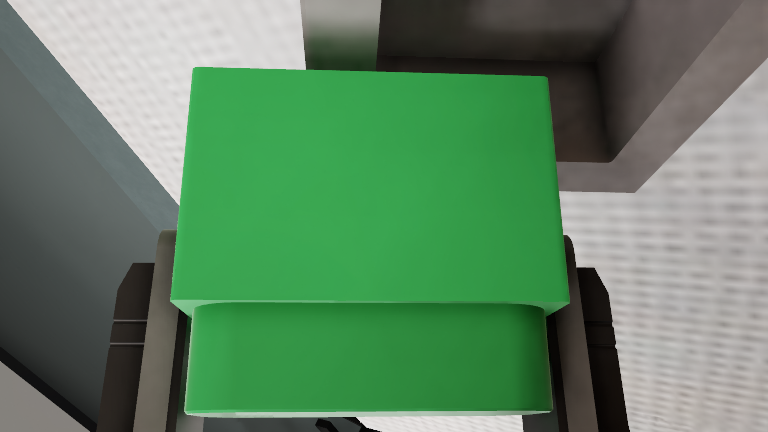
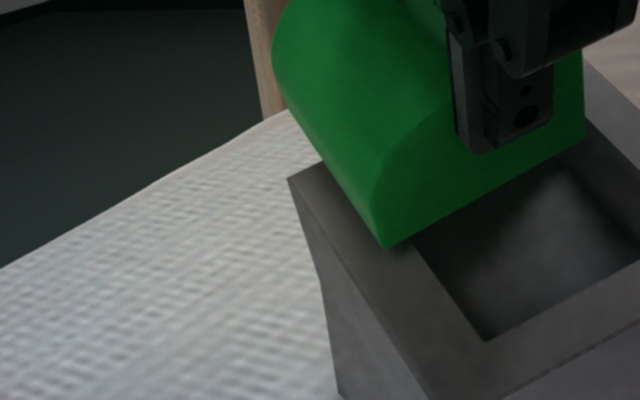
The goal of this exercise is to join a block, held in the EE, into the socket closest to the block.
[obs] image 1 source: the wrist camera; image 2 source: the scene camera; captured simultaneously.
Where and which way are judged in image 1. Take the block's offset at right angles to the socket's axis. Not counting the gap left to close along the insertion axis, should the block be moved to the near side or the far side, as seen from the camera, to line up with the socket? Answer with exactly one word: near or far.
near

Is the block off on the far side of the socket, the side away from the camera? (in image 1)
Yes

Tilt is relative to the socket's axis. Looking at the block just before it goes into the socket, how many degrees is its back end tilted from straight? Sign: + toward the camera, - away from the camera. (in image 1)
-4°

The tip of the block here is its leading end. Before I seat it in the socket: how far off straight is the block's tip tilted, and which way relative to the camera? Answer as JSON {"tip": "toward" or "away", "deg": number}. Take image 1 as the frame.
{"tip": "toward", "deg": 4}

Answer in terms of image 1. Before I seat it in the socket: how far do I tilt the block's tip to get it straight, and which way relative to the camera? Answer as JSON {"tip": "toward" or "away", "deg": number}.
{"tip": "away", "deg": 4}

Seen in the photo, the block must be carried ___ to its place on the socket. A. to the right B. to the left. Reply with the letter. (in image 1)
A

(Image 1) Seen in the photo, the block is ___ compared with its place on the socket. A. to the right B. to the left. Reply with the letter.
B
